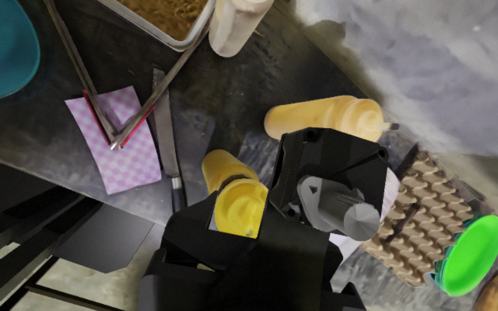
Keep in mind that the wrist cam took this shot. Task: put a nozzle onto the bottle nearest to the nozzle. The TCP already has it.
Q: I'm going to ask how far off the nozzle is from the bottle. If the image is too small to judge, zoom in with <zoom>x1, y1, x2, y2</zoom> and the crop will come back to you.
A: <zoom>200, 160, 320, 280</zoom>
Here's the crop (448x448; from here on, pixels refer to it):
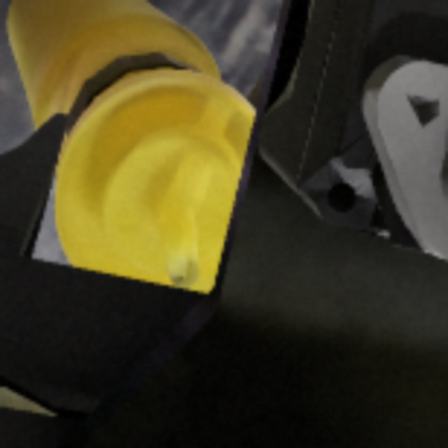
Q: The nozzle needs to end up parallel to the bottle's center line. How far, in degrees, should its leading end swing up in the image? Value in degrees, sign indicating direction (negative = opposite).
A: 4
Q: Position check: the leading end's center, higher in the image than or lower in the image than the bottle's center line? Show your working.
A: Leading end at (165, 177), bottle at (155, 144)
Gap along the axis ≈ 35.6 mm
Pushed straight on, it lands at (135, 130)
Its miss has a component of 15.7 px up in the image
Scale that way ≈ 3.22 px/mm
Offset = 15.7 / 3.22 = 4.9 mm
Final answer: Higher
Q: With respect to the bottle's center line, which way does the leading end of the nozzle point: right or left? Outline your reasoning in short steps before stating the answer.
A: Leading end at (165, 177)
50 mm back along its center line: (184, 266)
If it were straight, that would be at (231, 278)
The difference has a component of 45.7 px left
At about 5.08 px/mm, that's 45.7 / 5.08 = 9.0 mm
Its rear end leans asin(9.0 / 50) = 10° that way, so its leading end points right
Final answer: Right
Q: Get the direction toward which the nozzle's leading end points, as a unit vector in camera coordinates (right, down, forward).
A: [-0.09, -0.09, 0.99]
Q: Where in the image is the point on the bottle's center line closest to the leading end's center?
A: (188, 192)
